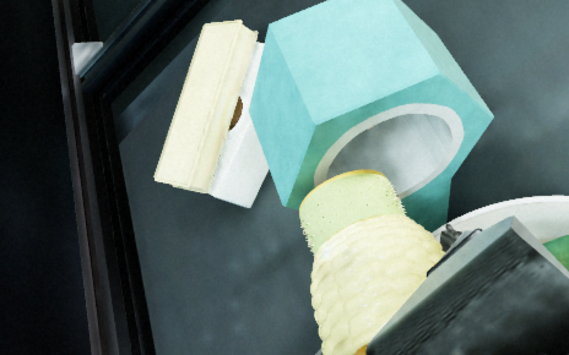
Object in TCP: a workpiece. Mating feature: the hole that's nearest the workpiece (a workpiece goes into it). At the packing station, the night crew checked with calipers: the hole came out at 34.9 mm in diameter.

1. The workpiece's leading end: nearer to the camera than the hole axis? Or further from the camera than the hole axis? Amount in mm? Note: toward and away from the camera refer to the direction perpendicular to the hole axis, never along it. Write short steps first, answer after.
Leading end at (343, 197), hole at (390, 162)
Gap along the axis ≈ 2.0 mm
Pushed straight in, it lands at (341, 191)
Its miss has a component of 5.1 px further from the camera
Scale that way ≈ 2.04 px/mm
Offset = 5.1 / 2.04 = 2.5 mm
Answer: 2.5 mm further

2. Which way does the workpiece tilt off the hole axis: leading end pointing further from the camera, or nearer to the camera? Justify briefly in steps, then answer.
If it were straight, the workpiece would be seen about 59° from end-on
It's seen about 62° from end-on
Its tail end leans 62 - 59 = 3° further from the camera, so its leading end points nearer to the camera
Answer: Nearer
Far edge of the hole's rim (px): (402, 192)
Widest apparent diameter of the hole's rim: 136 px
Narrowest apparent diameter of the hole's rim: 72 px
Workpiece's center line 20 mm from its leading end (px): (373, 264)
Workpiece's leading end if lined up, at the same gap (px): (393, 168)
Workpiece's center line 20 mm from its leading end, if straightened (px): (372, 262)
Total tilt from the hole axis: 3°
